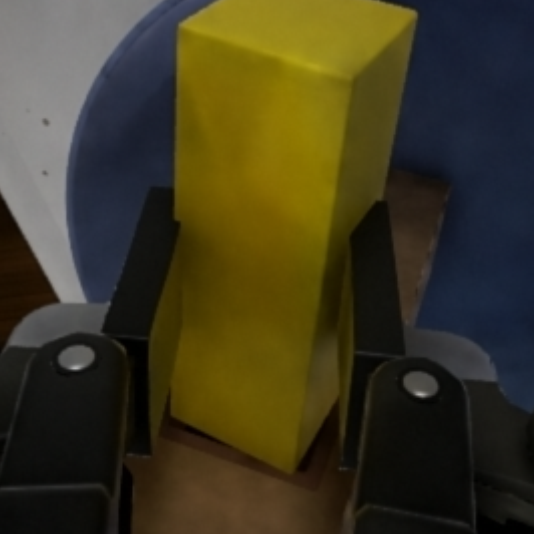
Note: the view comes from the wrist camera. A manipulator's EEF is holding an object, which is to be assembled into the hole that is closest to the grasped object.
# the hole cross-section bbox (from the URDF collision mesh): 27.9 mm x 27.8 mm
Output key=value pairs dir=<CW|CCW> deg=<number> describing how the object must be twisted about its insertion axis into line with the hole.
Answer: dir=CCW deg=7
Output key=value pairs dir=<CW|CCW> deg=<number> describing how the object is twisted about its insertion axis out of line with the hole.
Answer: dir=CW deg=7
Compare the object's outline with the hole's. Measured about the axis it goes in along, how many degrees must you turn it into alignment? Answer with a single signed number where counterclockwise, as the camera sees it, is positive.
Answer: +7 degrees
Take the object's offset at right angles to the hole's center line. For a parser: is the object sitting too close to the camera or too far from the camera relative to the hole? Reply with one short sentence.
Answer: It is too close to the camera.
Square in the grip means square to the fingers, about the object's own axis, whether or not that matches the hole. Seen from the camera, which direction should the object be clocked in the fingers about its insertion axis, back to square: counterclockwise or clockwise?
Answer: counterclockwise
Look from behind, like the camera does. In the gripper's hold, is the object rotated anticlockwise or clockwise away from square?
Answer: It's rotated clockwise by 24 degrees.
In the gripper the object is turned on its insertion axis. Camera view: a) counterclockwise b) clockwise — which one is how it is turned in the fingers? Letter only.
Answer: b
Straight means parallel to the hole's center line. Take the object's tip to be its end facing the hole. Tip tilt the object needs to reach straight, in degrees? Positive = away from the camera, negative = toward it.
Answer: -2°
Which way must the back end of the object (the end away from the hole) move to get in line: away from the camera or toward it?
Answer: Away from the camera
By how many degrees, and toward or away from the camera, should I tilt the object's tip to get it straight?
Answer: 2 degrees, toward the camera.
